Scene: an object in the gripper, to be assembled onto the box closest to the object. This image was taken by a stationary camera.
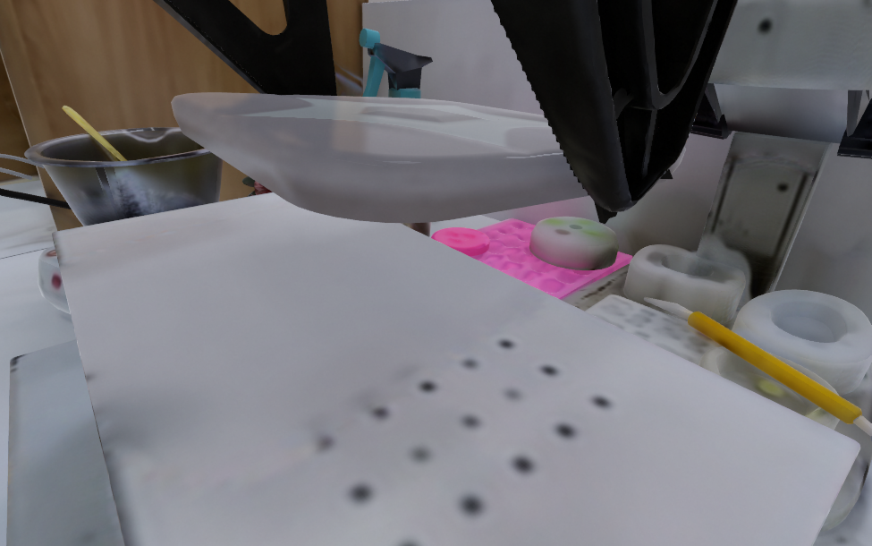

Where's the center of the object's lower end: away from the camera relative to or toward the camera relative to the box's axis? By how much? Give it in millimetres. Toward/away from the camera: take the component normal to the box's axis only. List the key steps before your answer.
Lower end at (414, 149), box at (320, 301)
Gap along the axis ≈ 29.3 mm
Pushed straight on, it lands at (412, 281)
Its miss has a component of 16.7 px away from the camera
Scale that way ≈ 2.28 px/mm
Offset = 16.7 / 2.28 = 7.3 mm
Answer: away, 7.3 mm
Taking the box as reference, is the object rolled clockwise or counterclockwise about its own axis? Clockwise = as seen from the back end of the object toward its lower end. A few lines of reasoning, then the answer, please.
Across its lower end, its midline runs from (218, 159) to (535, 143)
Matched to the box, that would run from (221, 160) to (531, 142)
So it's rolled about 2° clockwise
Answer: clockwise
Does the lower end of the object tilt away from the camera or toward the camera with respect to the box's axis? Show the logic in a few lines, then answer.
If it were straight, the object would be seen about 78° from end-on
It's seen about 81° from end-on
Its back end leans 81 - 78 = 3° away from the camera, so its lower end points toward the camera
Answer: toward
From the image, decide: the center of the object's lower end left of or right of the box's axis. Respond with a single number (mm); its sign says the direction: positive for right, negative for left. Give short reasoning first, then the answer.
Lower end at (414, 149), box at (320, 301)
Gap along the axis ≈ 29.3 mm
Pushed straight on, it lands at (412, 281)
Its miss has a component of 92.0 px right
Scale that way ≈ 4.69 px/mm
Offset = 92.0 / 4.69 = 19.6 mm
Answer: +19.6
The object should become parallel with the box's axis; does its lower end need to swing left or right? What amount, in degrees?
right, 3°
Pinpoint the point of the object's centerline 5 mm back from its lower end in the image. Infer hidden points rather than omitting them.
(416, 122)
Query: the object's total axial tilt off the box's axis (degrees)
4°
